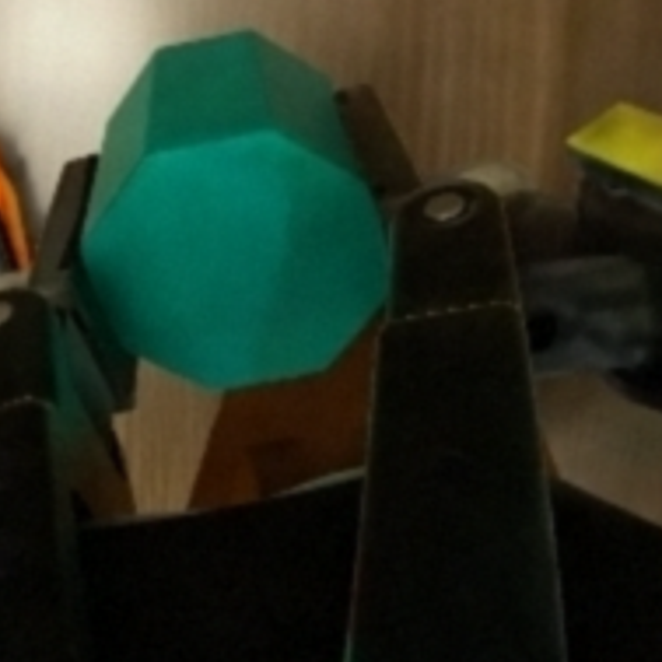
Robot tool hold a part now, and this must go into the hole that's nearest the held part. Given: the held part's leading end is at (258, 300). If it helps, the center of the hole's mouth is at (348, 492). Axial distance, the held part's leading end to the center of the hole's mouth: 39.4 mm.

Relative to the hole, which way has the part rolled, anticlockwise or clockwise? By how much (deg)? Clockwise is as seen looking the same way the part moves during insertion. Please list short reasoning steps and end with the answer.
Across its leading end, its midline runs from (199, 311) to (317, 288)
Matched to the hole, that would run from (199, 307) to (318, 293)
So it's rolled about 8° anticlockwise
=> Anticlockwise, 8 degrees

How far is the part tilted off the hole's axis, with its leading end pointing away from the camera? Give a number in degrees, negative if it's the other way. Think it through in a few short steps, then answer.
If it were straight, the part would be seen about 69° from end-on
It's seen about 54° from end-on
Its back end leans 69 - 54 = 15° nearer to the camera, so its leading end points further from the camera
=> 15

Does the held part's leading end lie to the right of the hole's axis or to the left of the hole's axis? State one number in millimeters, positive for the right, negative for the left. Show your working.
Leading end at (258, 300), hole at (348, 492)
Gap along the axis ≈ 39.4 mm
Pushed straight in, it lands at (316, 500)
Its miss has a component of 33.3 px to the left
Scale that way ≈ 5.99 px/mm
Offset = 33.3 / 5.99 = 5.6 mm
=> -5.6

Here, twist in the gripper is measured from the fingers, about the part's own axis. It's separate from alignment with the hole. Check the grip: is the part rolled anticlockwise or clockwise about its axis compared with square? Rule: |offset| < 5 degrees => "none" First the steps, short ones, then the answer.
Across its leading end, its midline runs from (199, 311) to (317, 288)
Square in the fingers, that would run from (199, 311) to (317, 289)
So it's rolled about 1° anticlockwise
=> none
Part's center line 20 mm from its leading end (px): (231, 191)
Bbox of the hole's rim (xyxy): [208, 404, 488, 589]
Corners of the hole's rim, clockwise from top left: (244, 445), (458, 404), (488, 546), (208, 589)
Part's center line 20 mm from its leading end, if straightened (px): (225, 180)
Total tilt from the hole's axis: 15 degrees
